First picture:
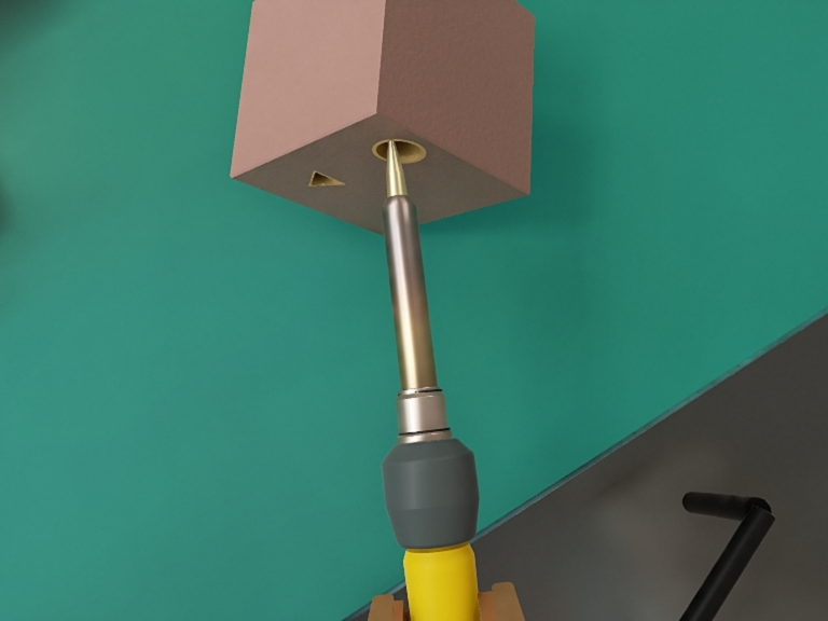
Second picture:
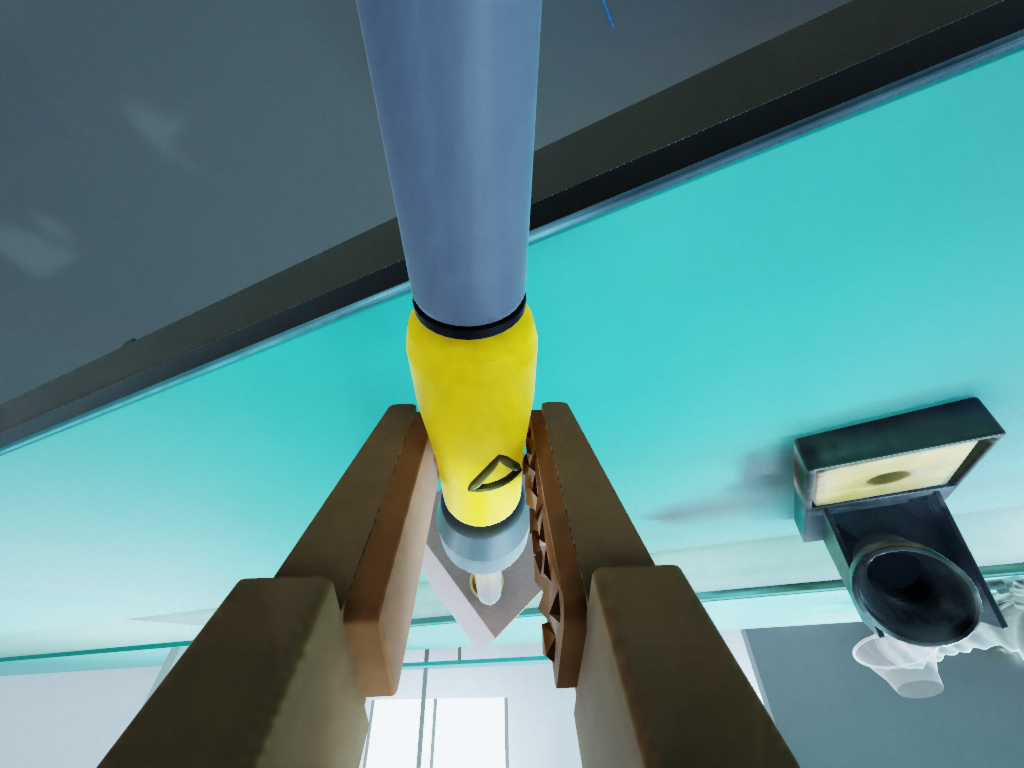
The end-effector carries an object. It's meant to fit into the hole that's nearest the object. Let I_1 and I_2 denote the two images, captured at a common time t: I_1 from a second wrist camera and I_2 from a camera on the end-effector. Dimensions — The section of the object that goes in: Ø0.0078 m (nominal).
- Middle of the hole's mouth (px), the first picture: (399, 151)
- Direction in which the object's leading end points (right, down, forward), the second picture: [-0.03, 0.66, 0.75]
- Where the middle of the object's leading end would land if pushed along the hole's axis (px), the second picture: (489, 603)
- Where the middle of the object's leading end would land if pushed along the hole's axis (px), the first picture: (391, 136)
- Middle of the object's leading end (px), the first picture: (391, 139)
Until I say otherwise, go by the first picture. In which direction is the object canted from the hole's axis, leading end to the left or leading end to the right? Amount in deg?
10 deg left
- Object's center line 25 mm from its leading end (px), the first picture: (403, 247)
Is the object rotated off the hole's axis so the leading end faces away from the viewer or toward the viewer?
Toward
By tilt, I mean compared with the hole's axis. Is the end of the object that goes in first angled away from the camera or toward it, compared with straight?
toward
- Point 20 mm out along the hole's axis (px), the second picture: (495, 569)
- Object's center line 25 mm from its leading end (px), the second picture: (488, 584)
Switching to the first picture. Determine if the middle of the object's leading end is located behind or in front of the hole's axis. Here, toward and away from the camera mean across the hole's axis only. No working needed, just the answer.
In front
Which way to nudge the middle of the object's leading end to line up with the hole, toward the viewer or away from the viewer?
Away
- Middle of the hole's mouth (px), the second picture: (486, 581)
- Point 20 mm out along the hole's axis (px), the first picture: (393, 232)
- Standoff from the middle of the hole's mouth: 0.7 mm
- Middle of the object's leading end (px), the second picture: (490, 603)
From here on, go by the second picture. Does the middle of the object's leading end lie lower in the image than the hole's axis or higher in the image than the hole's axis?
Lower
